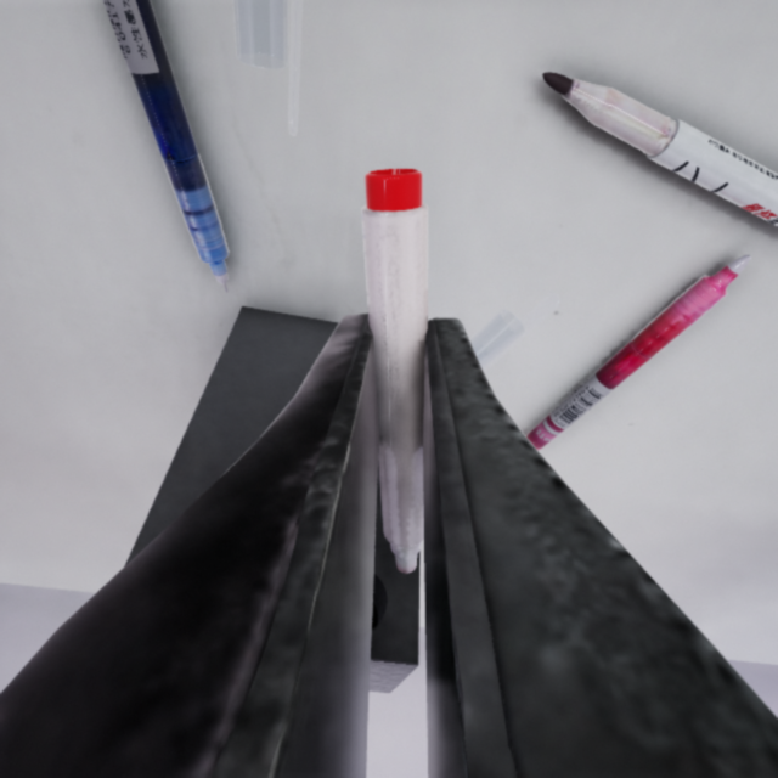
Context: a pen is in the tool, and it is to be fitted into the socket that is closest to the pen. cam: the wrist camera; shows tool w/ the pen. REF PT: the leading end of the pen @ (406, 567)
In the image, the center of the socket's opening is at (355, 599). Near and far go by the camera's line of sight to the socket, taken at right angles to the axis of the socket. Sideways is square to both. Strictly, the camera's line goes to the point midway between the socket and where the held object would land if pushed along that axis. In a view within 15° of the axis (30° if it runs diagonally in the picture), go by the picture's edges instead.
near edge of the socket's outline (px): (340, 630)
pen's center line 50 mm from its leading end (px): (400, 383)
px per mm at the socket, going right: 4.2
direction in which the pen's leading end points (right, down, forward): [0.04, 0.85, 0.52]
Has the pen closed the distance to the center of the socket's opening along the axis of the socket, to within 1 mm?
no
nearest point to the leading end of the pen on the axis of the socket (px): (362, 582)
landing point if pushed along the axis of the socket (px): (397, 584)
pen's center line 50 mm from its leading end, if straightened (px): (471, 446)
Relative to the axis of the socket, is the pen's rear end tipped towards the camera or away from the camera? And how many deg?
away, 11°
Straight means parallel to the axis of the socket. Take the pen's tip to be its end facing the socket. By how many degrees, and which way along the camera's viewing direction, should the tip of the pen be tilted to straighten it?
11° away from the camera
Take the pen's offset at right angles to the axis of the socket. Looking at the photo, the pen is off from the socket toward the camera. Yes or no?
No
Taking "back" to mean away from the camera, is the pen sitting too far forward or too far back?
too far back
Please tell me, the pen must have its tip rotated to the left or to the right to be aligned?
To the left.
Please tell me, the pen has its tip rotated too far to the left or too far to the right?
Too far to the right.
